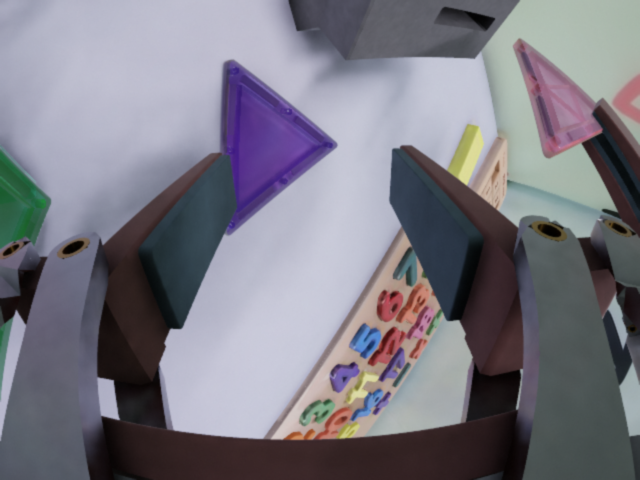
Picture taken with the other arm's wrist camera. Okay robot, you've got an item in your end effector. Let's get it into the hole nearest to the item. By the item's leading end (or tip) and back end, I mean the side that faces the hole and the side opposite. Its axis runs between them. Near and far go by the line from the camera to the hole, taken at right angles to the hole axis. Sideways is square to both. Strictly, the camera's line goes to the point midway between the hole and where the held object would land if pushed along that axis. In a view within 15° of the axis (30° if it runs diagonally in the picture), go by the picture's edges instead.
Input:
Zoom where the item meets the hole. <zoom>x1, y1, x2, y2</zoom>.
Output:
<zoom>350, 0, 620, 270</zoom>
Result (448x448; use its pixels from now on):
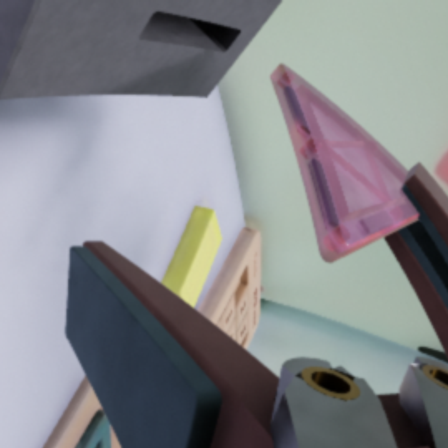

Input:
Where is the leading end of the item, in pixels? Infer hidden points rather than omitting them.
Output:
(275, 69)

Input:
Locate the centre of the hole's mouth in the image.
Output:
(194, 33)

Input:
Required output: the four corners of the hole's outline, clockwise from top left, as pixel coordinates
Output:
(154, 10), (242, 30), (225, 52), (137, 39)

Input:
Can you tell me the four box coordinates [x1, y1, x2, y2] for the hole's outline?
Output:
[137, 10, 242, 52]

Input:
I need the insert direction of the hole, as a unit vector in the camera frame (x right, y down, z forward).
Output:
[-0.44, -0.87, 0.21]

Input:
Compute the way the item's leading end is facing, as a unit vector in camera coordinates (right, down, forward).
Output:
[-0.45, -0.87, 0.22]

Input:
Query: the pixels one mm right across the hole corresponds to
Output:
3.4

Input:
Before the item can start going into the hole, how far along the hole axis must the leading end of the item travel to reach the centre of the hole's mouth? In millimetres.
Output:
17 mm

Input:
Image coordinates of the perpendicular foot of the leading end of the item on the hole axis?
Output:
(236, 75)

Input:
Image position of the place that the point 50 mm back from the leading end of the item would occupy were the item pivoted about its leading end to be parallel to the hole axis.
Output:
(393, 219)

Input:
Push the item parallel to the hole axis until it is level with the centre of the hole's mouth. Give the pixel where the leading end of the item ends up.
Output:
(236, 29)

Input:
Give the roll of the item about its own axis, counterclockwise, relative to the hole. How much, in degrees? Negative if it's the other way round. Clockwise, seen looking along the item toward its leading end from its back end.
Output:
-1

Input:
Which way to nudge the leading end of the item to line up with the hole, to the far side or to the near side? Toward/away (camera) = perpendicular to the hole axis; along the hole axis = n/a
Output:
Near side
